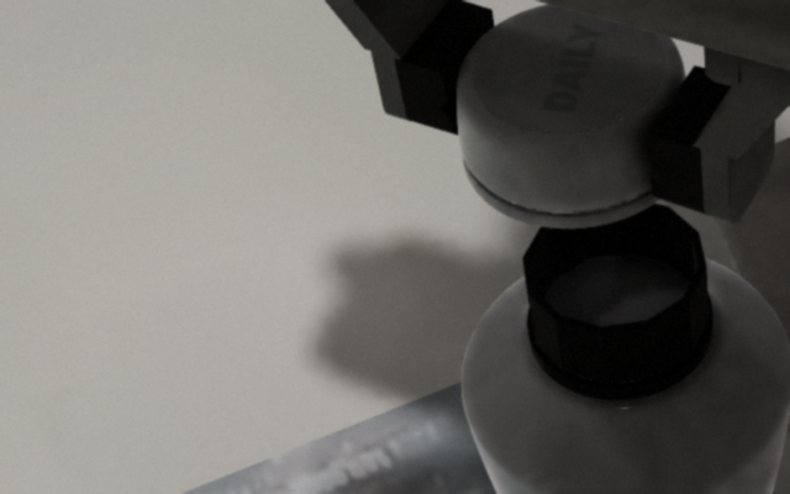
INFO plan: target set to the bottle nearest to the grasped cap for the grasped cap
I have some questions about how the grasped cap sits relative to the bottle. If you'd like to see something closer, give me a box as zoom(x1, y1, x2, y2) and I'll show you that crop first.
zoom(390, 94, 790, 494)
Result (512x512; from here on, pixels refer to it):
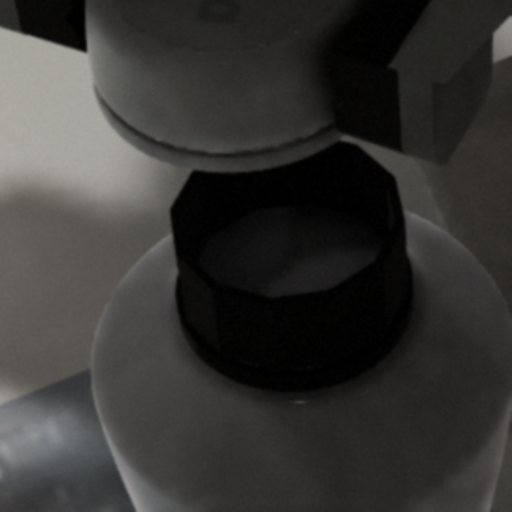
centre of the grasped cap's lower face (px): (239,69)
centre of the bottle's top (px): (285,215)
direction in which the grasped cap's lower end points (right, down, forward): [0.15, 0.68, 0.71]
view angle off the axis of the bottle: 43°
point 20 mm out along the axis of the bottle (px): (275,119)
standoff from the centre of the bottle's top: 31.9 mm
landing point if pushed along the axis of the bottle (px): (257,225)
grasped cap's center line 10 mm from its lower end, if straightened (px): (232,15)
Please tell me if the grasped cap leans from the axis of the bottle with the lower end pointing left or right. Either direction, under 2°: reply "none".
none
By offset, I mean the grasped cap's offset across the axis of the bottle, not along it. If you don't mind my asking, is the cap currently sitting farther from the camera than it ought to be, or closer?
closer
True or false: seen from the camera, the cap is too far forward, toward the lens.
True
